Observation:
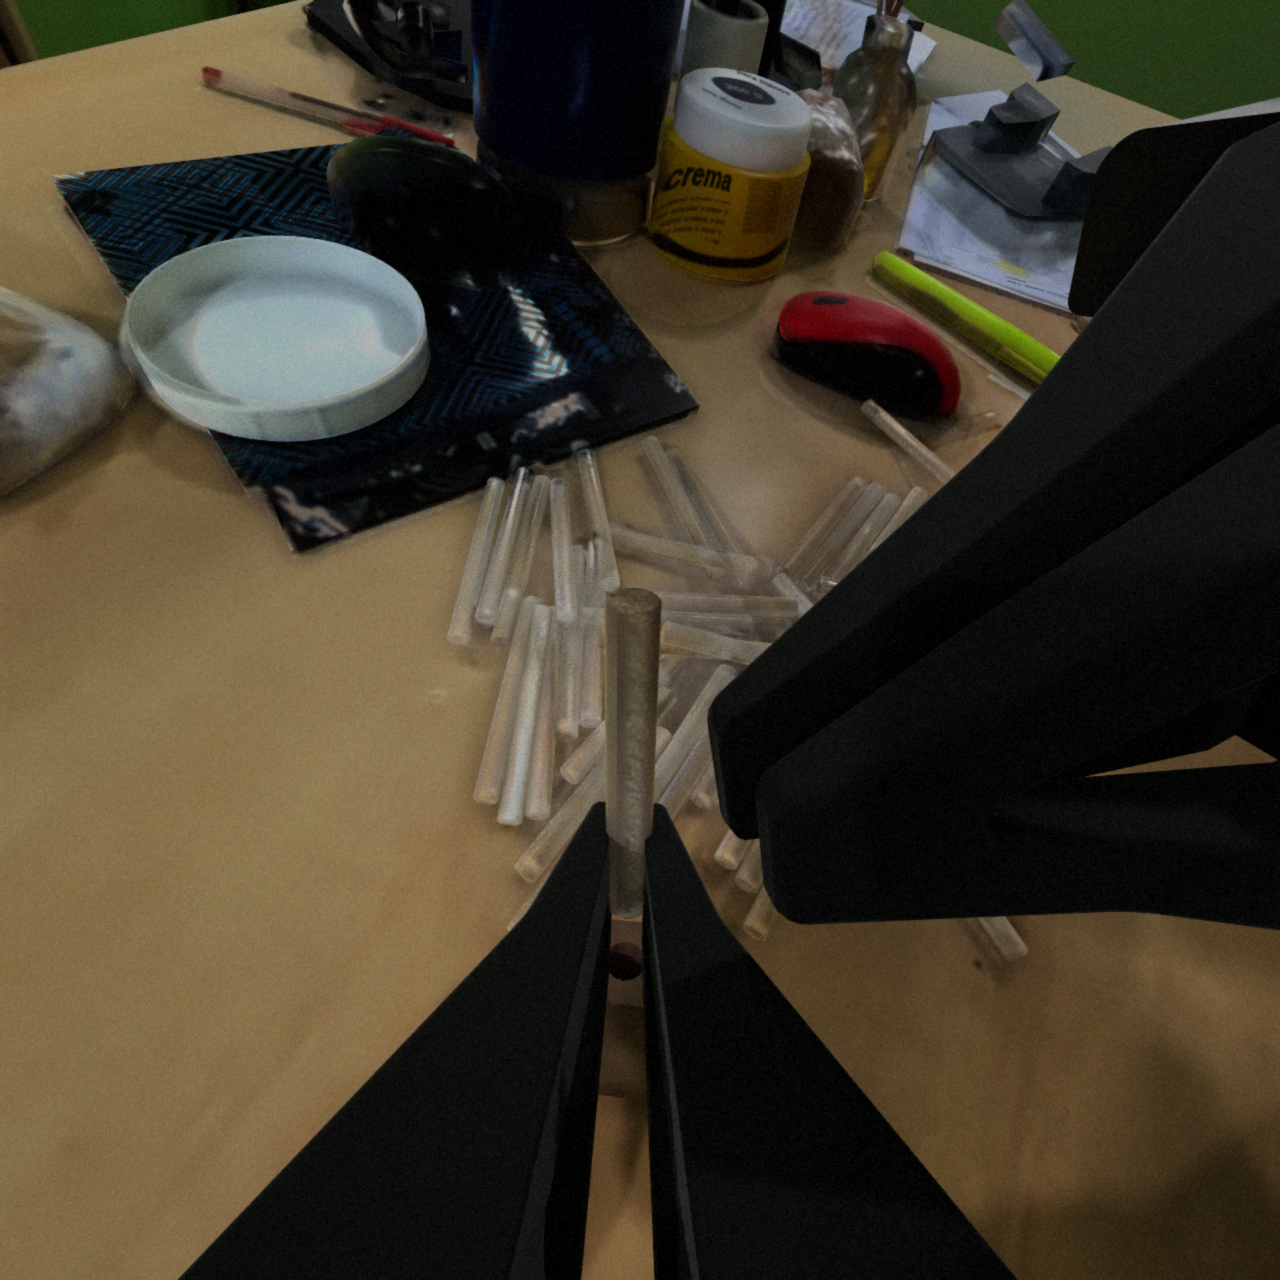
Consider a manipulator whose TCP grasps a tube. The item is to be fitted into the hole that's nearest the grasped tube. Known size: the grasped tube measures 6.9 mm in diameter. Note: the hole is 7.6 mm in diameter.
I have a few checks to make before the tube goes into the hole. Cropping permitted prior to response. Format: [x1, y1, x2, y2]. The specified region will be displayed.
[360, 720, 790, 1150]
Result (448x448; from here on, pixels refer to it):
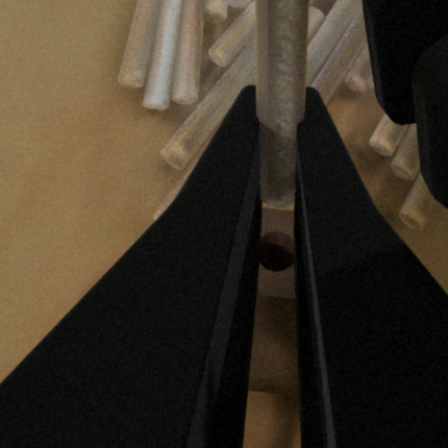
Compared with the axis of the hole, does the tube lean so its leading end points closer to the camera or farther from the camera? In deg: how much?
4 deg closer
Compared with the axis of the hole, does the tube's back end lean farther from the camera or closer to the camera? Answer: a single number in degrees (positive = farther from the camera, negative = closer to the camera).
4
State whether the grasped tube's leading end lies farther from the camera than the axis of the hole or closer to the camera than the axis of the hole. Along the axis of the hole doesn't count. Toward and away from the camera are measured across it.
closer
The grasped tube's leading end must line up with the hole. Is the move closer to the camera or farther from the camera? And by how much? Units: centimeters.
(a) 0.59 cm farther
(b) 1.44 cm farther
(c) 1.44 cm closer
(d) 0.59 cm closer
a
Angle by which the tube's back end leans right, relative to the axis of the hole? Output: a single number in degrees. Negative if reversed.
-1
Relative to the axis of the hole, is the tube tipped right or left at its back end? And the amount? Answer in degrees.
1 deg left
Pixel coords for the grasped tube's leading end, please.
[279, 190]
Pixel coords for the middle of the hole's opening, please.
[276, 250]
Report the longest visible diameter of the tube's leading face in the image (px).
44
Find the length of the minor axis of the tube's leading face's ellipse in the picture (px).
37
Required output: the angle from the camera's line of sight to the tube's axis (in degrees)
38
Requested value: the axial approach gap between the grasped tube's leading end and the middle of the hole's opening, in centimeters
2.64
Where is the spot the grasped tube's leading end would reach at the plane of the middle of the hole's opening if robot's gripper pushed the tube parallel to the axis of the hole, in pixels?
[276, 283]
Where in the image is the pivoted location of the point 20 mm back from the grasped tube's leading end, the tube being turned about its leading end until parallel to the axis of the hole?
[282, 99]
